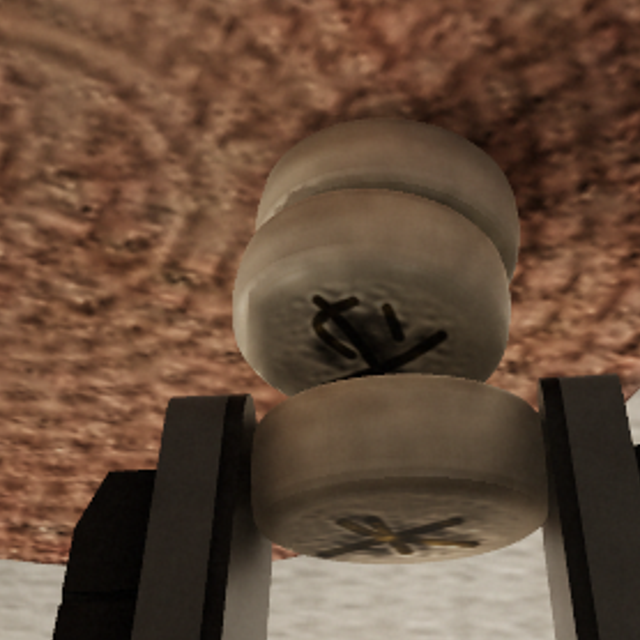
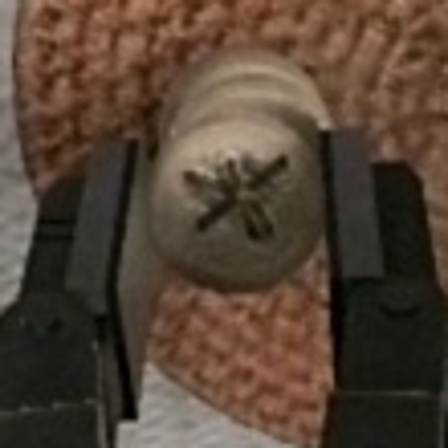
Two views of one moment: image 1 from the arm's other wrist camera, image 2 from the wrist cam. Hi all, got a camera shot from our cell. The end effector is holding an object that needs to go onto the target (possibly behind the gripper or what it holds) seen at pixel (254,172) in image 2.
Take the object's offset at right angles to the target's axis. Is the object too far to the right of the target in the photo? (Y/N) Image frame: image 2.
N
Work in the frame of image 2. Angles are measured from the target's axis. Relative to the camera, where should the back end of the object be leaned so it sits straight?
Away from the camera
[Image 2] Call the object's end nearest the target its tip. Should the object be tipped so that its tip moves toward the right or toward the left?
Its tip should move toward the left.
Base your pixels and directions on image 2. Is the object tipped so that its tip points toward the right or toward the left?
Its tip points toward the right.
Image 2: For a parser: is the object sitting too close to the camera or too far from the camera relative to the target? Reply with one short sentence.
It is too close to the camera.
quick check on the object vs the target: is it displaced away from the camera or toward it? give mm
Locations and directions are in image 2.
toward the camera, 1 mm
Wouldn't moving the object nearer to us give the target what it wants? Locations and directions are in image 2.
No
